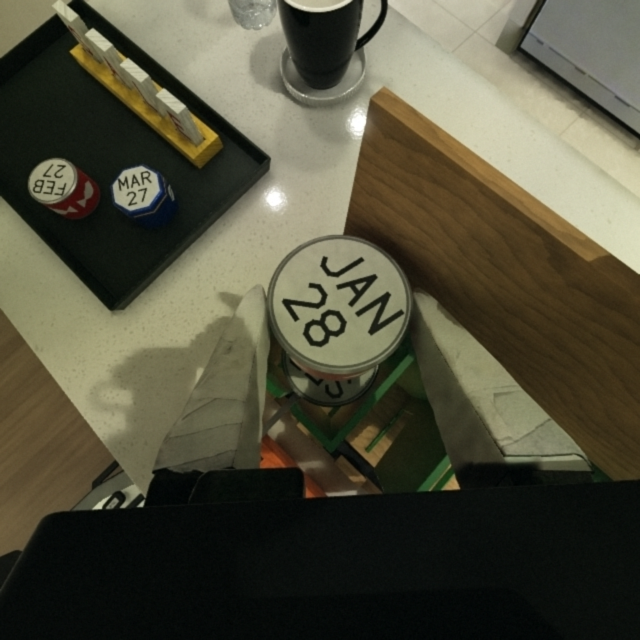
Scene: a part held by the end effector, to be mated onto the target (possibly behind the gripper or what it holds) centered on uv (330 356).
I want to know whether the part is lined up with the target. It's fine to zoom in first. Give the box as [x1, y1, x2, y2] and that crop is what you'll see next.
[200, 200, 450, 450]
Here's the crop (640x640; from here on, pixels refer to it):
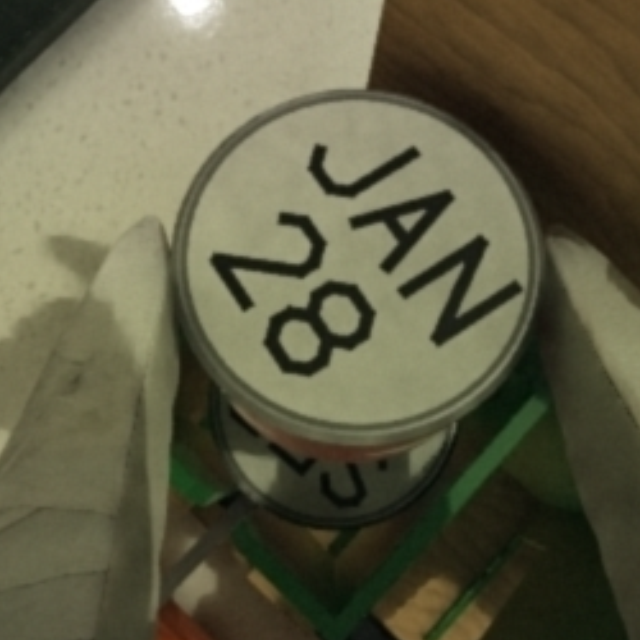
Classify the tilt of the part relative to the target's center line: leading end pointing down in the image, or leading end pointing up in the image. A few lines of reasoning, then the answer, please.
Leading end at (348, 316)
30 mm back along its center line: (355, 266)
If it were straight, that would be at (351, 283)
The difference has a component of 17.7 px up in the image
At about 6.54 px/mm, that's 17.7 / 6.54 = 2.7 mm
Its tail end leans asin(2.7 / 30) = 5° that way, so its leading end points down in the image
=> down
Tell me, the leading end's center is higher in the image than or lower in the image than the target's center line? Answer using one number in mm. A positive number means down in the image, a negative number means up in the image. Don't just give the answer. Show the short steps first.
Leading end at (348, 316), target at (333, 399)
Gap along the axis ≈ 21.5 mm
Pushed straight on, it lands at (346, 332)
Its miss has a component of 67.0 px up in the image
Scale that way ≈ 4.71 px/mm
Offset = 67.0 / 4.71 = 14.2 mm
=> -14.2
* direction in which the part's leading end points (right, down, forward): [0.01, 0.26, 0.97]
